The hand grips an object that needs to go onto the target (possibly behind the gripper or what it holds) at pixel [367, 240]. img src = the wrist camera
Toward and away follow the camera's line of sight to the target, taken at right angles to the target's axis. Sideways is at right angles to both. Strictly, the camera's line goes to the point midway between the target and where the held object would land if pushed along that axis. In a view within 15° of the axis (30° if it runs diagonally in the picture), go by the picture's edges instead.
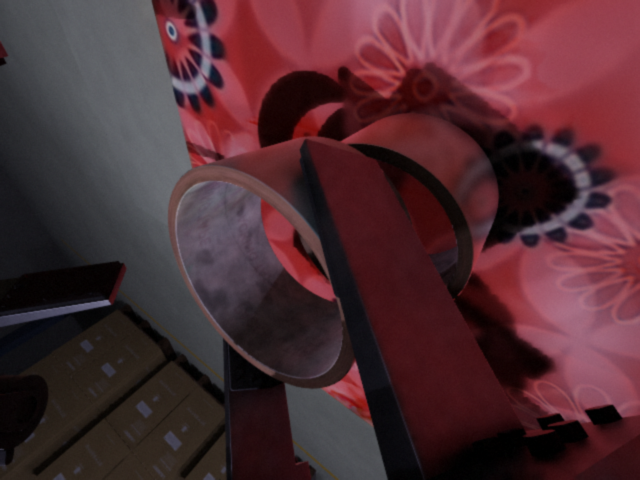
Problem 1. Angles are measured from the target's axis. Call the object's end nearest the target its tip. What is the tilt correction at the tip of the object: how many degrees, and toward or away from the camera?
6° toward the camera

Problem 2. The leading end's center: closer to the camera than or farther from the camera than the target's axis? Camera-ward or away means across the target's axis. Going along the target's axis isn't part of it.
farther

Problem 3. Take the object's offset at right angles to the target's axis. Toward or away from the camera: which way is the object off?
Away from the camera

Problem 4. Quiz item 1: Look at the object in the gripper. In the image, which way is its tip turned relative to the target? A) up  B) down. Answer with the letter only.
B

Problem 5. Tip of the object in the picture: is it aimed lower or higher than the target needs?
lower
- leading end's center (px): (322, 233)
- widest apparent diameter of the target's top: 201 px
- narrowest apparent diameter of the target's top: 149 px
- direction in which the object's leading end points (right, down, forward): [0.56, -0.42, 0.72]
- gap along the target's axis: 9 mm
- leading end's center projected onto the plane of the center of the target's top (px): (333, 224)
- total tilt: 7°
